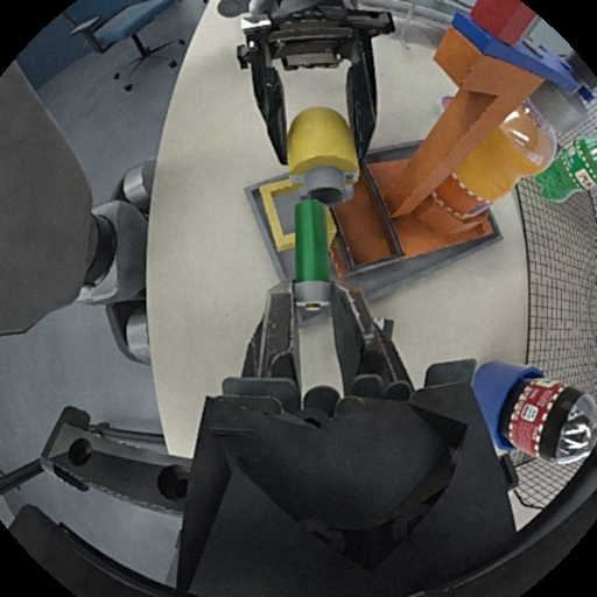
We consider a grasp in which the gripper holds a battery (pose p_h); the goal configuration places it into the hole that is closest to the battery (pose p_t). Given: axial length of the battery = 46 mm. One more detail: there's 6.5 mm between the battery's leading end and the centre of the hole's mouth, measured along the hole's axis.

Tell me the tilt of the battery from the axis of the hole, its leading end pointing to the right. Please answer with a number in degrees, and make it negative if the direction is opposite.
1

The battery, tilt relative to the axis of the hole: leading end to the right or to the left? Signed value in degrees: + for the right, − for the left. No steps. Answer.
1

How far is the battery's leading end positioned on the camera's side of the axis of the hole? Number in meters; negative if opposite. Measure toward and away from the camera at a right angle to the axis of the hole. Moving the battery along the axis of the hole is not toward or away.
0.0032

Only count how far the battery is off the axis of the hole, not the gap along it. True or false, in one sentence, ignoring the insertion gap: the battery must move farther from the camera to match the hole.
True, it must move farther from the camera.

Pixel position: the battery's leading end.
[310, 206]

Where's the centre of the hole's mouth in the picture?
[326, 197]

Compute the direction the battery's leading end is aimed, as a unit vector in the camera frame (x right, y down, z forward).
[-0.02, -0.99, 0.14]

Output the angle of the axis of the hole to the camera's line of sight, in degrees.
59 deg

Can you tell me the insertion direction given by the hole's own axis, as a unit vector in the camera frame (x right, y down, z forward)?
[-0.03, -0.99, 0.16]

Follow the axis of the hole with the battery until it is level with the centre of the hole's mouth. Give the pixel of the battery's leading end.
[309, 195]

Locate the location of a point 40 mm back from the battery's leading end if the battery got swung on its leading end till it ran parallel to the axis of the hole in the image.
[314, 294]

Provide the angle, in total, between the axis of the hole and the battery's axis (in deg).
2 deg
